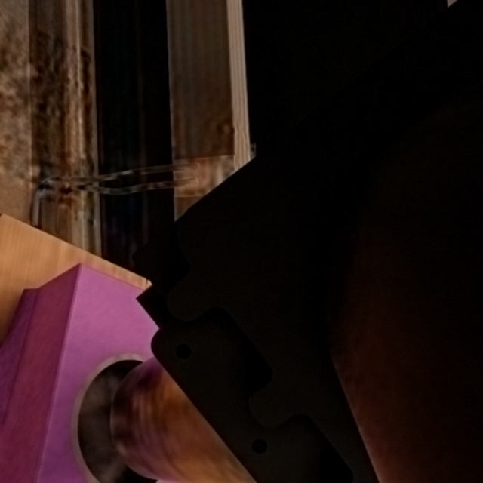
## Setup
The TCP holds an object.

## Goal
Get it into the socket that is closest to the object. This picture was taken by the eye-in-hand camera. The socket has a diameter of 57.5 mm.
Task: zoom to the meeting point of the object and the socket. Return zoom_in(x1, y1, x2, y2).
zoom_in(50, 273, 260, 483)
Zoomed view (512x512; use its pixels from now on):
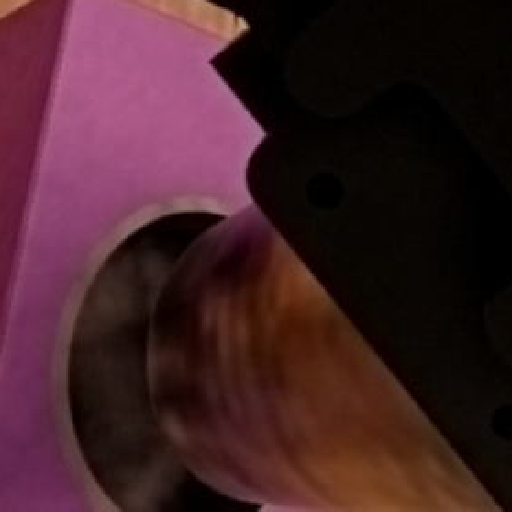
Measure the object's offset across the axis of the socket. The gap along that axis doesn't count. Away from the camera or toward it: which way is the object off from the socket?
away
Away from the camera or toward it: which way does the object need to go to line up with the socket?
toward
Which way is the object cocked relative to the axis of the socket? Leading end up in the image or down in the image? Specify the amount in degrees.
0°
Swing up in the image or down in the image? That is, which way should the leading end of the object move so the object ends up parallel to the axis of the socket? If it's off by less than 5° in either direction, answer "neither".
neither
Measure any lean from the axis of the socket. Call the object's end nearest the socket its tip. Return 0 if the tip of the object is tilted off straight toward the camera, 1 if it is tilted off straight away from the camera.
1
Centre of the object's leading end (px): [257, 352]
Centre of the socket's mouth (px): [204, 363]
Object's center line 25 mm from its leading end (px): [341, 333]
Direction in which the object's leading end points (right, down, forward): [-0.72, 0.37, 0.58]
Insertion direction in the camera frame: [-0.76, 0.36, 0.54]
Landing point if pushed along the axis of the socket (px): [236, 356]
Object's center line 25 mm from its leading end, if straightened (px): [347, 332]
